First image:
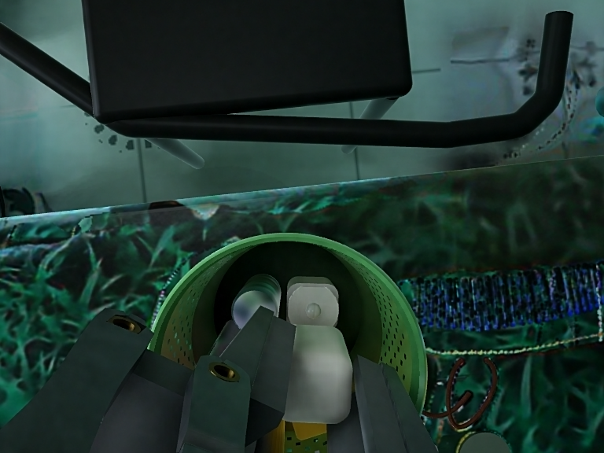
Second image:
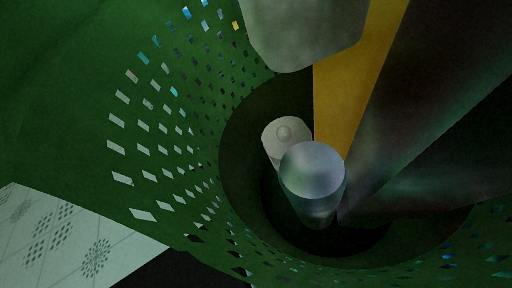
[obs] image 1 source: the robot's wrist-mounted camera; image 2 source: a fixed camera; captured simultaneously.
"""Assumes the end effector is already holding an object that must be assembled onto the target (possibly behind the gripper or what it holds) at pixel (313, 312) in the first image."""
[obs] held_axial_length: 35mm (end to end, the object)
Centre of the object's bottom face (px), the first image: (310, 354)
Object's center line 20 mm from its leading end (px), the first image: (311, 373)
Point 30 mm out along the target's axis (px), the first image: (317, 326)
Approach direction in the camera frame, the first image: [-0.02, -0.01, 1.00]
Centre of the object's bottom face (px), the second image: (299, 36)
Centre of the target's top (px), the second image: (282, 128)
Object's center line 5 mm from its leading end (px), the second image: (297, 11)
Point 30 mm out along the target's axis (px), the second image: (260, 55)
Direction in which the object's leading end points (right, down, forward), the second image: [0.26, 0.51, 0.82]
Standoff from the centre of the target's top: 30.8 mm
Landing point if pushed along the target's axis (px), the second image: (307, 121)
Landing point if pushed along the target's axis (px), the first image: (307, 335)
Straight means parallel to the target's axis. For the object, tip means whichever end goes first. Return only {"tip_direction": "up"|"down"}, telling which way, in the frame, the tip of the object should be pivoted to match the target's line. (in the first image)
{"tip_direction": "down"}
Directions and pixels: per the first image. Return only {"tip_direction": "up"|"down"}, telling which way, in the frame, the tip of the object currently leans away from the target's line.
{"tip_direction": "up"}
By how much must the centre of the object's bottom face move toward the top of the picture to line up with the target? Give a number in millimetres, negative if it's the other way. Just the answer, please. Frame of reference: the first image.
9.1
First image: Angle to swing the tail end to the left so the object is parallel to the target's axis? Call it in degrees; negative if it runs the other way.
-1
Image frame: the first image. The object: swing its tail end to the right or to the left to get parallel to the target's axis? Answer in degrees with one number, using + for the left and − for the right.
-1
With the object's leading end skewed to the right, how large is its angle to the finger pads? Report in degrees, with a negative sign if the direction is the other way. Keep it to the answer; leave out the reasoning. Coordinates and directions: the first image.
0
